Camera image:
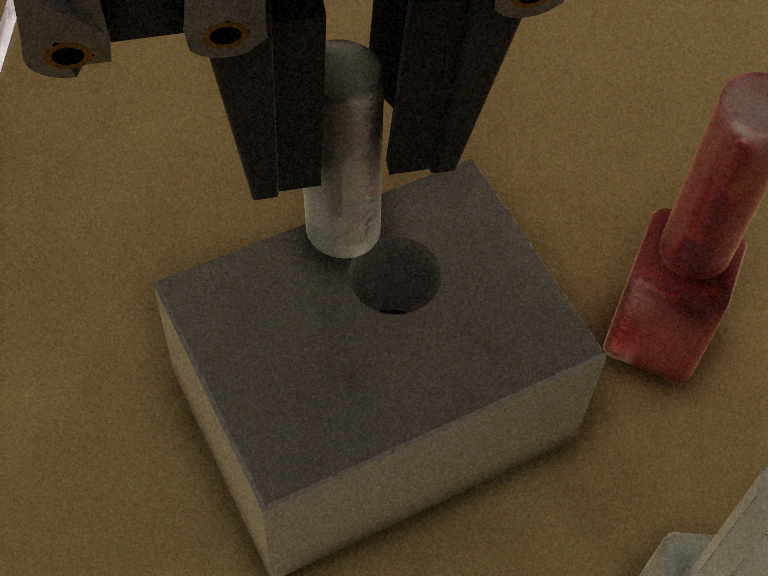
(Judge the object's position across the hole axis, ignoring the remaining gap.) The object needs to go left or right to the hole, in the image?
Right
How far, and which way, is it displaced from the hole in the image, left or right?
10.6 mm left
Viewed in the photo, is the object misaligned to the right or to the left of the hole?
Left
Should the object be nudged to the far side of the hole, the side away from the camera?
No
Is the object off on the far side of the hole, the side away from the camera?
Yes
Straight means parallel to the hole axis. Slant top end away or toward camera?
toward
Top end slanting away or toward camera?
away
